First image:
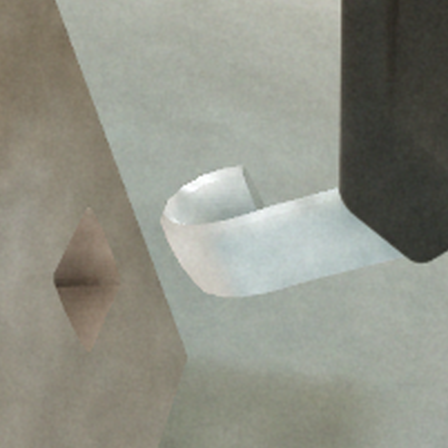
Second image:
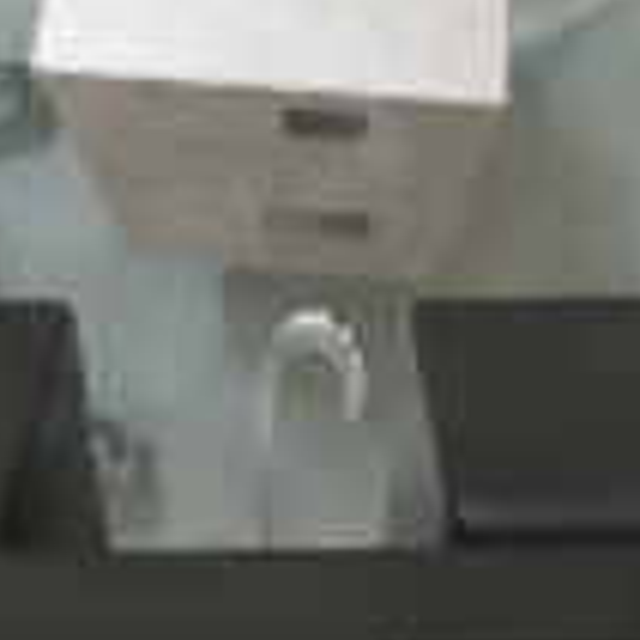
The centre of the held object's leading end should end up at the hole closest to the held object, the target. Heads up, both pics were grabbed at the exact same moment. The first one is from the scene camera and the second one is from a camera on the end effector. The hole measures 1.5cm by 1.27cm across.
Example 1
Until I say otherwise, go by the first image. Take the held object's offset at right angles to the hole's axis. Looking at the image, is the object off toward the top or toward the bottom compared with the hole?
It's off toward the top of the image.
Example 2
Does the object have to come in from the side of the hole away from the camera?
No
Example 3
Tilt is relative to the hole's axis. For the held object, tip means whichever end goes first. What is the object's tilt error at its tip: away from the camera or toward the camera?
The tip is off by 3° away from the camera.
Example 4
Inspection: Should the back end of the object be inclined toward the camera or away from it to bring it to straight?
The back end should be inclined 3° away from the camera.
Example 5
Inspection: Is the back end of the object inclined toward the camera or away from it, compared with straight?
The back end is inclined 3° toward the camera.
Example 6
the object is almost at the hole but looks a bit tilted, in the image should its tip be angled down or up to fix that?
its tip should be angled up.
